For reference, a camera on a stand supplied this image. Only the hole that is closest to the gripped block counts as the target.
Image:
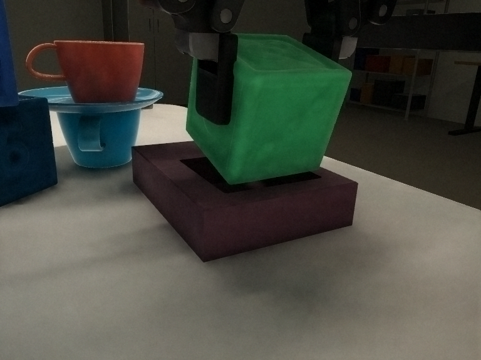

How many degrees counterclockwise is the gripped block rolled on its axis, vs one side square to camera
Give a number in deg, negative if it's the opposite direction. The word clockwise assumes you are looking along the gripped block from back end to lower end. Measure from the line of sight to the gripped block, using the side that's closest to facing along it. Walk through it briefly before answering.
Across its lower end, its midline runs from [204, 156] to [290, 144]
Square to the camera, that would run from [200, 139] to [299, 160]
So it's rolled about 36° counterclockwise
Final answer: 36
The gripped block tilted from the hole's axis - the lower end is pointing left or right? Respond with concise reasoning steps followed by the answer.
Lower end at [250, 150]
50 mm back along its center line: [269, 57]
If it were straight, that would be at [254, 51]
The difference has a component of 14.7 px right
At about 2.11 px/mm, that's 14.7 / 2.11 = 7.0 mm
Its back end leans asin(7.0 / 50) = 8° that way, so its lower end points left
Final answer: Left
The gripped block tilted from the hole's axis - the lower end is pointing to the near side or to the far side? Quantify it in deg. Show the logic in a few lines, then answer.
If it were straight, the gripped block would be seen about 75° from end-on
It's seen about 61° from end-on
Its back end leans 75 - 61 = 14° to the near side, so its lower end points to the far side
Final answer: 14° to the far side
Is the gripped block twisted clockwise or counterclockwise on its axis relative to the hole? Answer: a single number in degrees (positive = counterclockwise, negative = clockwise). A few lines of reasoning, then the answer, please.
Across its lower end, its midline runs from [204, 156] to [290, 144]
Matched to the hole, that would run from [204, 155] to [291, 145]
So it's rolled about 1° counterclockwise
Final answer: 1
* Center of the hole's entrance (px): [247, 168]
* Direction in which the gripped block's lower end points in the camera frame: [-0.17, 0.81, 0.56]
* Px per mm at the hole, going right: 1.9
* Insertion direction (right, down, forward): [-0.04, 0.94, 0.33]
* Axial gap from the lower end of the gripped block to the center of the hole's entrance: 10.2 mm
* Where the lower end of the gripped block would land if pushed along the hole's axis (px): [249, 168]
